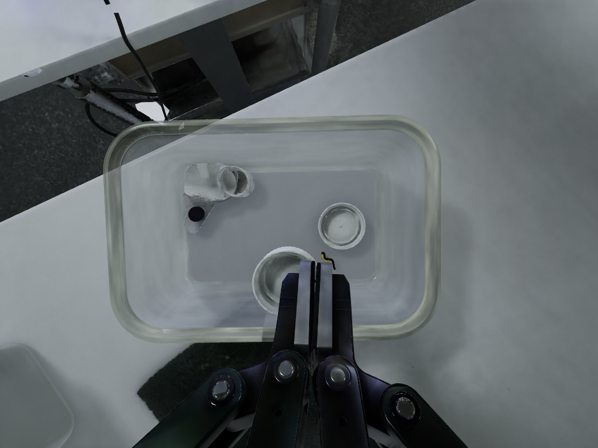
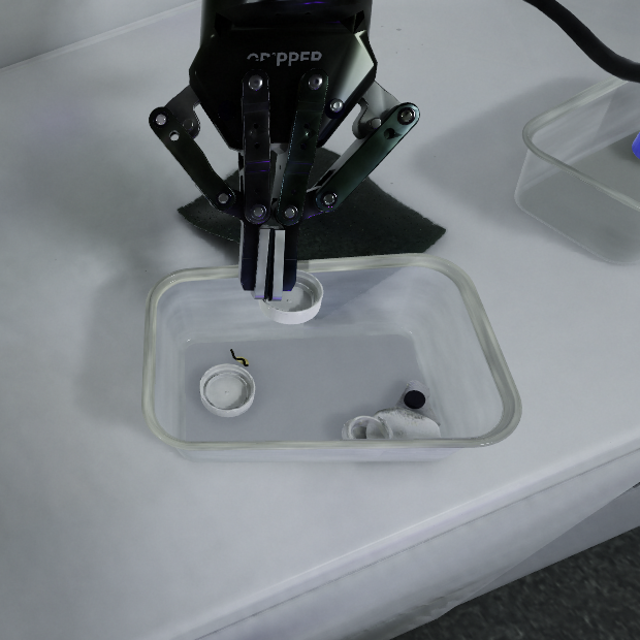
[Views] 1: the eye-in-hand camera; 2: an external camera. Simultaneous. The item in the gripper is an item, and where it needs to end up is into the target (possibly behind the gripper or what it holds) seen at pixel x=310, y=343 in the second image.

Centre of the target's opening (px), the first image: (271, 231)
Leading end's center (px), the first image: (288, 277)
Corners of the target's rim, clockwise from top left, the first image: (106, 128), (435, 119), (434, 333), (117, 337)
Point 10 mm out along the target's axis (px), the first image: (269, 233)
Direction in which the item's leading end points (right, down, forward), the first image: [0.03, -0.12, 0.99]
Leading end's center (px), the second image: (289, 302)
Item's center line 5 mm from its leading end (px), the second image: (289, 296)
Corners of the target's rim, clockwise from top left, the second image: (151, 274), (455, 254), (529, 438), (146, 443)
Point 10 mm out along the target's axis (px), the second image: (312, 331)
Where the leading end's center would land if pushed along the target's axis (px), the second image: (288, 310)
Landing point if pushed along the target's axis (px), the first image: (289, 274)

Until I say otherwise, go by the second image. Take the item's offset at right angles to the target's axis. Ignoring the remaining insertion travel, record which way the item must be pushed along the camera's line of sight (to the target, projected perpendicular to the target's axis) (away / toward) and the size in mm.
Toward, 20 mm

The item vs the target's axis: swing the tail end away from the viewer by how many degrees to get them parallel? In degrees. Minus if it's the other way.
-4.5

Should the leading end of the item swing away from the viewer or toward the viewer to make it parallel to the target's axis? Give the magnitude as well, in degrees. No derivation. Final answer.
Away, 4.5 degrees

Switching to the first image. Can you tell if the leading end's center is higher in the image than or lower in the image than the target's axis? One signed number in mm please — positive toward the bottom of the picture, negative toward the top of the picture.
+22

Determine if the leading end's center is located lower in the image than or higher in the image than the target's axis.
Lower
